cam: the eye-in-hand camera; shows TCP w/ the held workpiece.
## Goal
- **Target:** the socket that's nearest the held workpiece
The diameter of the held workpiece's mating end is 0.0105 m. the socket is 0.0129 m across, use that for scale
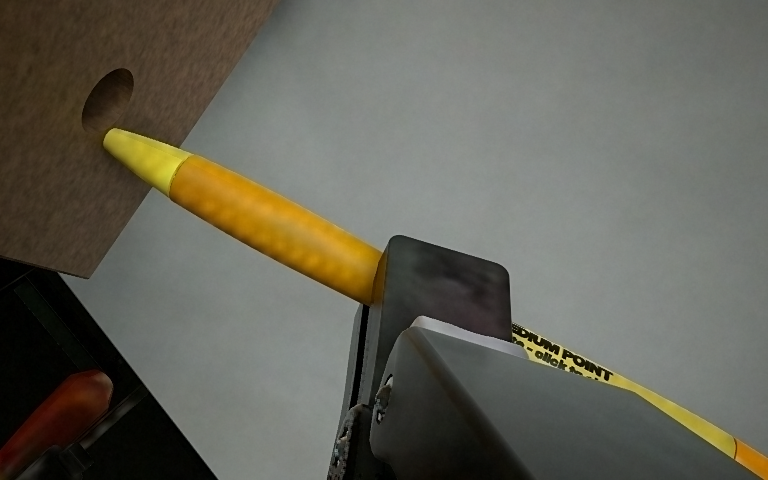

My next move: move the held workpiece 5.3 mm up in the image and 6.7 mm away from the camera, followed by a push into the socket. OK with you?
Not yet. That move goes the wrong way. Tilt the held workpiece's tail end 4° down in the image, pivoting on its leading end. Move the held workpiece 5.3 mm up in the image and 6.7 mm toward the camera. Then guide it straight in.
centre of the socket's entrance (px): (108, 101)
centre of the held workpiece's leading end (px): (109, 138)
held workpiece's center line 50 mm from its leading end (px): (352, 267)
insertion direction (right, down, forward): [-0.84, -0.53, 0.12]
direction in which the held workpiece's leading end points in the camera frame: [-0.88, -0.47, 0.09]
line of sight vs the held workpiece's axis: 65°
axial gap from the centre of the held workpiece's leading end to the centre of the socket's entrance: 0.4 mm
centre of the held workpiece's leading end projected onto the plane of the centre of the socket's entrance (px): (107, 136)
